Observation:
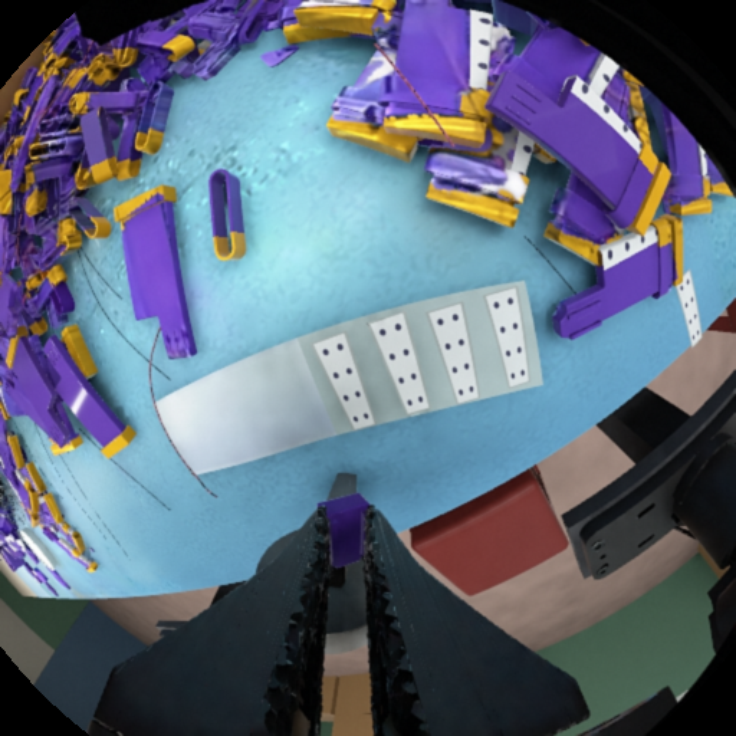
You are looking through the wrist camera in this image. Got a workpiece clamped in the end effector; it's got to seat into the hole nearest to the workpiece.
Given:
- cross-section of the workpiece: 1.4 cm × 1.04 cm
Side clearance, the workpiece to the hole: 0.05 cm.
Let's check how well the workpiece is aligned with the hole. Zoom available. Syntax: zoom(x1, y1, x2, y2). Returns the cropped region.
zoom(260, 480, 430, 650)
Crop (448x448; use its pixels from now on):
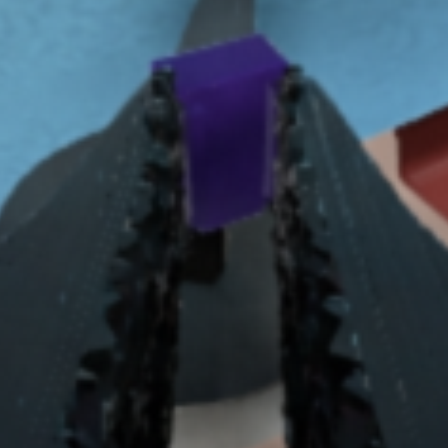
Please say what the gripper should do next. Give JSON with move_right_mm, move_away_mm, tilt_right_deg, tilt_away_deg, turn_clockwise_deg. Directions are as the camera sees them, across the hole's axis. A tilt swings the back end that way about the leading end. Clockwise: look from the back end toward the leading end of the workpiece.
{"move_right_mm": -6.4, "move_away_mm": 2.9, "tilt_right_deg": -1, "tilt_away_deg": -5, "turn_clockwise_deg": 33}
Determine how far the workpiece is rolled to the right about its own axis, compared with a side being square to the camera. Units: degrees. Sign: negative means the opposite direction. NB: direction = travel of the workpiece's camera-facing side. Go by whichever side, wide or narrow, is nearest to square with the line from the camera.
25
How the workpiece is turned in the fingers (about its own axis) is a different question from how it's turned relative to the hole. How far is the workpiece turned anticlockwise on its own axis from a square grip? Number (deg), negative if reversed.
27
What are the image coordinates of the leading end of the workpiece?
(220, 207)
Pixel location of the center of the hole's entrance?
(172, 246)
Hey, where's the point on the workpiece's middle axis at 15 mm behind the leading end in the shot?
(219, 121)
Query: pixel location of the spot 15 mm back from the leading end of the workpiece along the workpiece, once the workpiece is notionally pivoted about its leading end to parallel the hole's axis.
(219, 129)
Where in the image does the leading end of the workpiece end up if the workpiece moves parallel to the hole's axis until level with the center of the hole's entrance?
(221, 261)
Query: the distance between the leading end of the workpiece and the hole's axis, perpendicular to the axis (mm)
7.1
